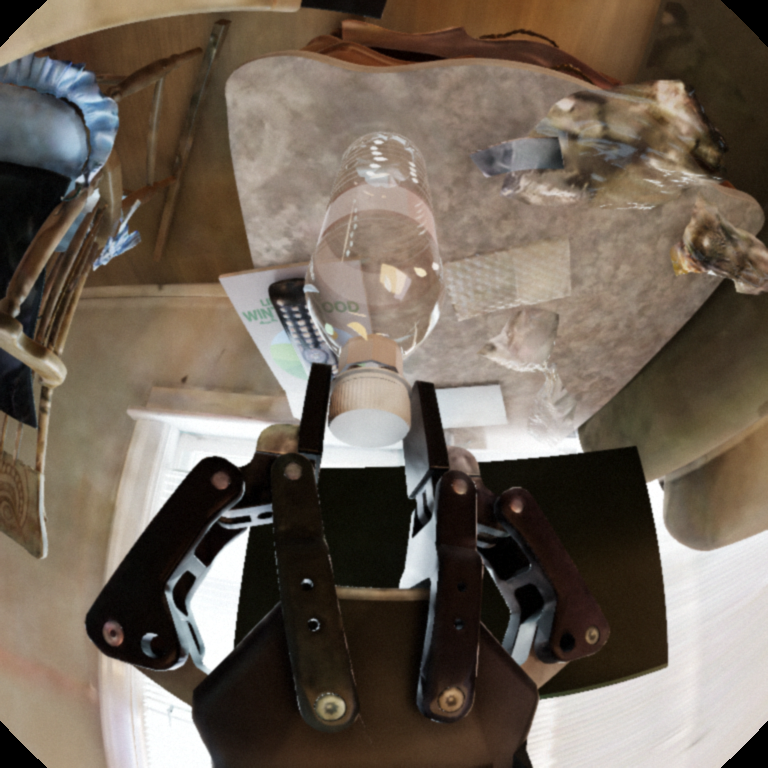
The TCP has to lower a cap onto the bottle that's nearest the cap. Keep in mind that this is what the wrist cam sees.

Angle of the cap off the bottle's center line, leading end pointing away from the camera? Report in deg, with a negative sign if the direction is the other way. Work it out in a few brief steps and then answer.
If it were straight, the cap would be seen about 60° from end-on
It's seen about 54° from end-on
Its rear end leans 60 - 54 = 6° towards the camera, so its leading end points away from the camera
Answer: 6
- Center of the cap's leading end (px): (370, 393)
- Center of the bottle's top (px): (370, 378)
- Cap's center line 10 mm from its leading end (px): (369, 416)
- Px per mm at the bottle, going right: 2.7
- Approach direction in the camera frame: [0.03, -0.85, 0.53]
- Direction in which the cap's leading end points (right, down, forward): [0.00, -0.79, 0.61]
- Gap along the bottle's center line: 6.3 mm
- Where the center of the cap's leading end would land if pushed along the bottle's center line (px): (370, 378)
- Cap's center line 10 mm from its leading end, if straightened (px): (368, 417)
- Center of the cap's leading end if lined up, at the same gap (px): (369, 393)
